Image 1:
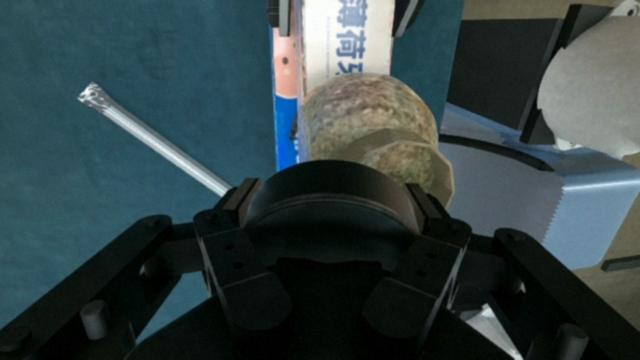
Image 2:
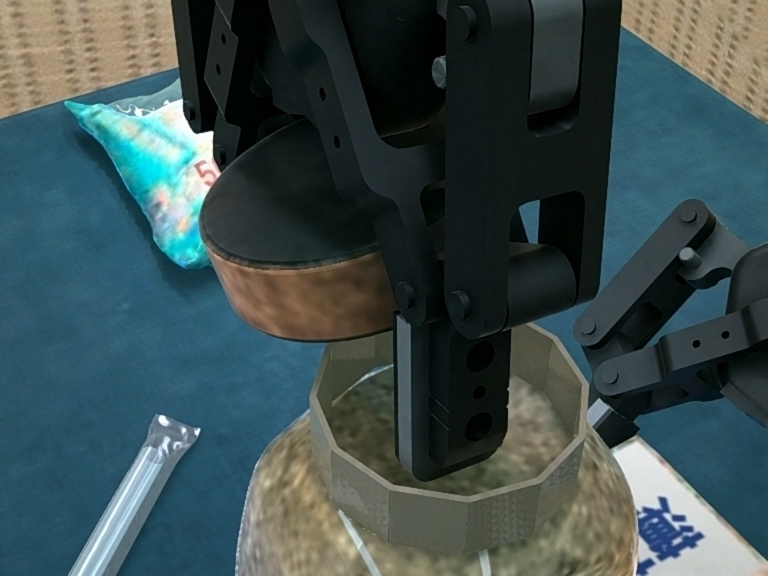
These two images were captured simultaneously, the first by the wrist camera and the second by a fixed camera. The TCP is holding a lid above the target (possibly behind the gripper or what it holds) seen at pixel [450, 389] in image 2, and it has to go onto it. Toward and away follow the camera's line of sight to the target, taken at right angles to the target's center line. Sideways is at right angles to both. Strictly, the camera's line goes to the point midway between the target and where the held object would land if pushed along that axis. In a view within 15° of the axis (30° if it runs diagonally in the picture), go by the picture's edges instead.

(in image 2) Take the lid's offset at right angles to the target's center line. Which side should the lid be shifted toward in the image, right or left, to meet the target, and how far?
Right, 18.8 mm
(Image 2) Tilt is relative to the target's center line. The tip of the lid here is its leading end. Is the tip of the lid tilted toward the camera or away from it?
toward
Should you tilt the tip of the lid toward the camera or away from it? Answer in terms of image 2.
away
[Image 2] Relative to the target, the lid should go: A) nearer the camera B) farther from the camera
A
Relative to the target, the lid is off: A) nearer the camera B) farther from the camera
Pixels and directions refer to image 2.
B
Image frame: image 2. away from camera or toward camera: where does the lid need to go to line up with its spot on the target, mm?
toward camera, 28.8 mm
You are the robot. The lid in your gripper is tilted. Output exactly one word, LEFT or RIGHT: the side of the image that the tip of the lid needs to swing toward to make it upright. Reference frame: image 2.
LEFT
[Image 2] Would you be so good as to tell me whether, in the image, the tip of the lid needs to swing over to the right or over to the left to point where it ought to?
It needs to swing 17° over to the left.
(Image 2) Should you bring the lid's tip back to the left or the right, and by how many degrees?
The left, 17°
